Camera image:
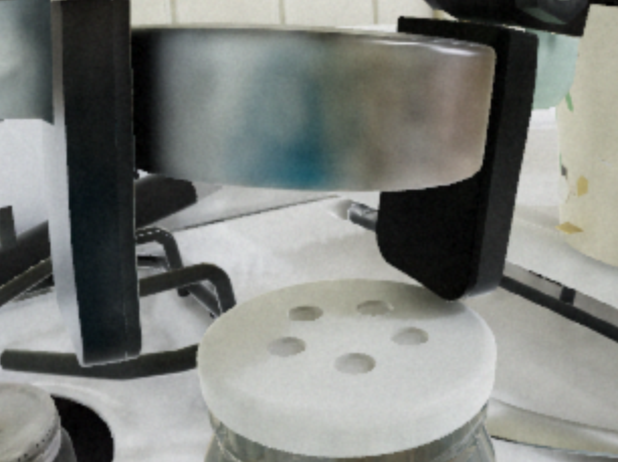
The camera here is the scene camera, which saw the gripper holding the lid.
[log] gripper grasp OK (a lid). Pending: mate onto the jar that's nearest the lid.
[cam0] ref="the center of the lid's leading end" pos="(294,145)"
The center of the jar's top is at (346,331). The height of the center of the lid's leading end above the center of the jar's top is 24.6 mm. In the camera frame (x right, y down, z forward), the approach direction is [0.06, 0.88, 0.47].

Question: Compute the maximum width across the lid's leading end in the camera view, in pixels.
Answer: 376 px

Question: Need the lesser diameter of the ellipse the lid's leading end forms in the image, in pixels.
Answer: 76 px

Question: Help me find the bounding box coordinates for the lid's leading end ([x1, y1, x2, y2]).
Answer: [105, 116, 481, 194]

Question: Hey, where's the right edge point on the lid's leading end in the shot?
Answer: (476,159)

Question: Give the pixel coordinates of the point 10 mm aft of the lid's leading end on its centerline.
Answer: (298,61)

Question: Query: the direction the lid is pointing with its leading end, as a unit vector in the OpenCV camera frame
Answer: [-0.05, 0.87, 0.49]

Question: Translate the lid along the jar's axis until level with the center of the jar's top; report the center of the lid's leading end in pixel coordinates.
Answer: (305,332)

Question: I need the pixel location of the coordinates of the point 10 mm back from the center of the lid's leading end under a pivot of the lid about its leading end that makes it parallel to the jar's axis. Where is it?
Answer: (288,61)

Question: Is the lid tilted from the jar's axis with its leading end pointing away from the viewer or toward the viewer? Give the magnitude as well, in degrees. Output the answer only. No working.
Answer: away, 1 degree

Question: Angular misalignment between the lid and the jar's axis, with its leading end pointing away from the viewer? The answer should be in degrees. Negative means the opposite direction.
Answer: +1

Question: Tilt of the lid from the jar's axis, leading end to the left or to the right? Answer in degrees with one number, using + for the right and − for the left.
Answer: -6
